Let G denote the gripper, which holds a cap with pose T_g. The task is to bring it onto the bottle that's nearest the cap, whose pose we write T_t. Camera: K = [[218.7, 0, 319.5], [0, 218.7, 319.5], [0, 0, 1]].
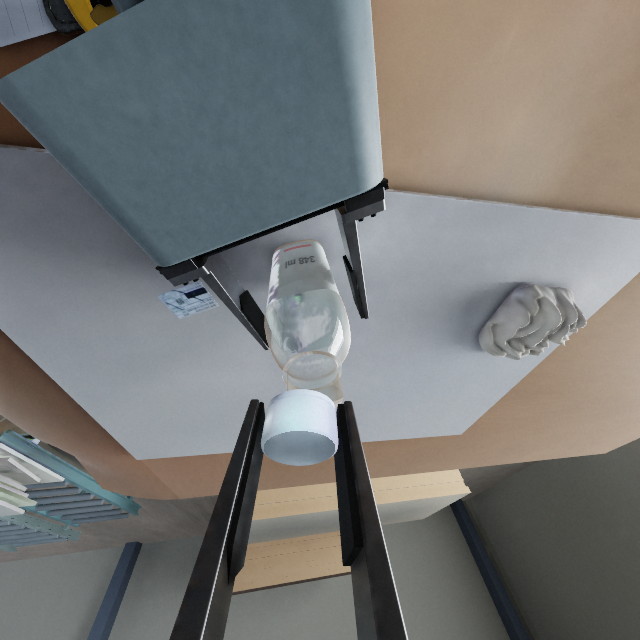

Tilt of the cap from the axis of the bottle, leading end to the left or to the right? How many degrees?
Right, 5.3 degrees
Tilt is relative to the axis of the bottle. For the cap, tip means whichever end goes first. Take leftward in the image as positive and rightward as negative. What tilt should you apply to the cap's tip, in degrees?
5.3°
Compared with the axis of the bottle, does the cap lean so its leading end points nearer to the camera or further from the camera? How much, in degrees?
Further, 4.2 degrees
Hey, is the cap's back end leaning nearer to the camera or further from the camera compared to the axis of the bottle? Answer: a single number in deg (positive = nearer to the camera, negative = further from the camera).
4.2
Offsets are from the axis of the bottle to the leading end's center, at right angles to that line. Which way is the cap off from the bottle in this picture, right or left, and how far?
Left, 8.3 mm
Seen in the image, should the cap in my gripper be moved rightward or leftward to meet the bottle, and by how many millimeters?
Rightward, 8.3 mm
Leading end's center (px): [301, 410]
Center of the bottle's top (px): [315, 400]
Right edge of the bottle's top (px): [343, 397]
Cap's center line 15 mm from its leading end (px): [300, 438]
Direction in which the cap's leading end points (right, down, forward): [-0.02, -0.57, 0.82]
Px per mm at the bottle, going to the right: 1.7
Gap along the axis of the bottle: 5.7 mm
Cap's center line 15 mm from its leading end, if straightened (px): [303, 439]
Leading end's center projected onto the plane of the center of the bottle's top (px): [301, 401]
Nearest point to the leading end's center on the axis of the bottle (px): [316, 409]
